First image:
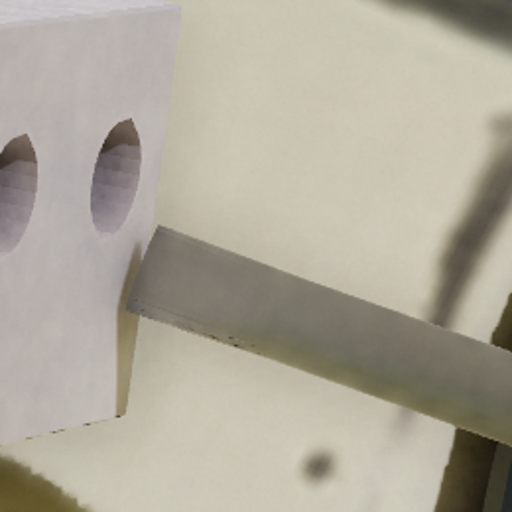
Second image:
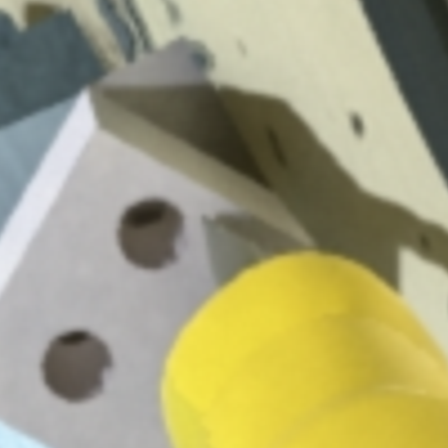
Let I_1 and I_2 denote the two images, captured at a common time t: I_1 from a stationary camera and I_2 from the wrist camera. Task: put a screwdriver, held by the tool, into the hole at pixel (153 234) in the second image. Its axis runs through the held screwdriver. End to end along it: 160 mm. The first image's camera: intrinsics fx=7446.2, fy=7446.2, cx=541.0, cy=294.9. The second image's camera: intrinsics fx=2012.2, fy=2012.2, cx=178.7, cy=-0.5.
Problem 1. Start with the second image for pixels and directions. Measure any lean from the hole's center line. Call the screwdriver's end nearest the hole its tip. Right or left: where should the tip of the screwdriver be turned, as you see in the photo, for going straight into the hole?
right

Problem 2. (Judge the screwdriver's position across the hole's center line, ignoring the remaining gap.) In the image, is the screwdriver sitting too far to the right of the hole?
Yes

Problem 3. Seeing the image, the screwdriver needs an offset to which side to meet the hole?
The left

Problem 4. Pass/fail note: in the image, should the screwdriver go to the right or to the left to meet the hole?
To the left

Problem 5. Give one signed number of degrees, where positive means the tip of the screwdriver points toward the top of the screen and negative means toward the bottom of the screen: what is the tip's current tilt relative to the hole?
7

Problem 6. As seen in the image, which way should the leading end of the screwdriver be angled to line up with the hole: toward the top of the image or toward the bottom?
bottom

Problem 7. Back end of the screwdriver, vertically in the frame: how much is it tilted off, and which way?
7°, down
